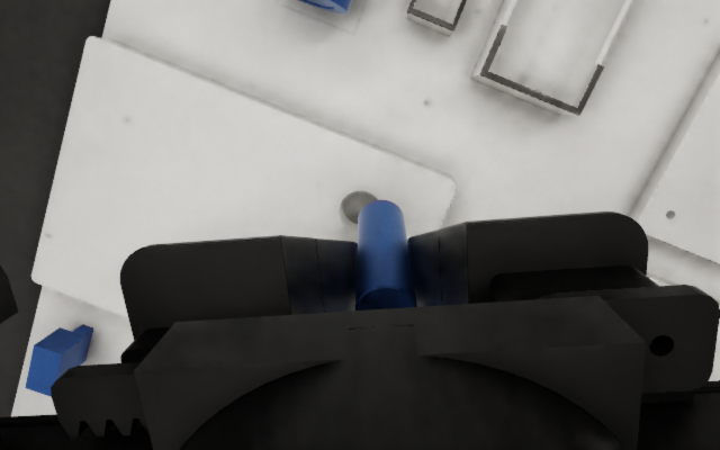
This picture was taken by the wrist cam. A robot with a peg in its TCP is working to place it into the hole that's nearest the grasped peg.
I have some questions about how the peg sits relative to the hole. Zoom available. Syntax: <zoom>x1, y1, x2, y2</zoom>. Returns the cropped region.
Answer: <zoom>300, 120, 510, 330</zoom>
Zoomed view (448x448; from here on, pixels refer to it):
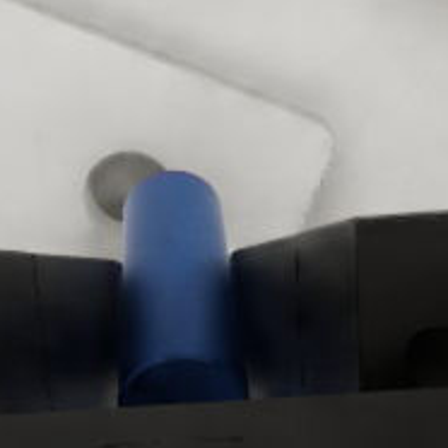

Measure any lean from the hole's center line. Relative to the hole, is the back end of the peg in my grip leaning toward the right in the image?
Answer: Yes

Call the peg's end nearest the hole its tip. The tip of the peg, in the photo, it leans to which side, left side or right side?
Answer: left

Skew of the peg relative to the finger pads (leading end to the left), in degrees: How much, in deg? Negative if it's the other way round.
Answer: 0

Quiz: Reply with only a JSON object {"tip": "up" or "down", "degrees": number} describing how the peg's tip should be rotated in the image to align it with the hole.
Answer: {"tip": "down", "degrees": 15}

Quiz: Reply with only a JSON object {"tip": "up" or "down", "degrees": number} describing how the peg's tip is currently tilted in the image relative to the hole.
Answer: {"tip": "up", "degrees": 15}

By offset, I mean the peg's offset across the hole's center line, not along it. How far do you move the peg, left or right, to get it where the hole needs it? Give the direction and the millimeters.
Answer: 8 mm left

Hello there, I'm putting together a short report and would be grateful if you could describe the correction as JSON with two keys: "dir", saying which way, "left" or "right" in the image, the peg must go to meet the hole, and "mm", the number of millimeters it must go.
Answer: {"dir": "left", "mm": 8}

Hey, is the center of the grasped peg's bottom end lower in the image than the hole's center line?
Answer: no

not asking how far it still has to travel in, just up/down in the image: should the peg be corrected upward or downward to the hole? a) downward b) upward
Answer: a

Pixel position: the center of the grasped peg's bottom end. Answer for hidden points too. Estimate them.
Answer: [172, 212]

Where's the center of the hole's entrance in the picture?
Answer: [128, 196]

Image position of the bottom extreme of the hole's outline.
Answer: [128, 241]

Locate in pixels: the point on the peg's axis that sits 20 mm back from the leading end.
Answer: [174, 277]

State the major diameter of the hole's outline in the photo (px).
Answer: 92

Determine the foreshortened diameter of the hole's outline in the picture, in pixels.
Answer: 89

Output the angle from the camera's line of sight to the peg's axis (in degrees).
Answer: 28

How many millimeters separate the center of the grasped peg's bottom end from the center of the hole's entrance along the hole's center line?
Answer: Hard to tell from nearly end-on: roughly 17 to 37 mm. A side view would settle it.

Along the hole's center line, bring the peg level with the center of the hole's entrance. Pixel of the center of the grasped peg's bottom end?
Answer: [174, 186]

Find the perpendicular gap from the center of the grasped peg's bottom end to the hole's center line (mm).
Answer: 9
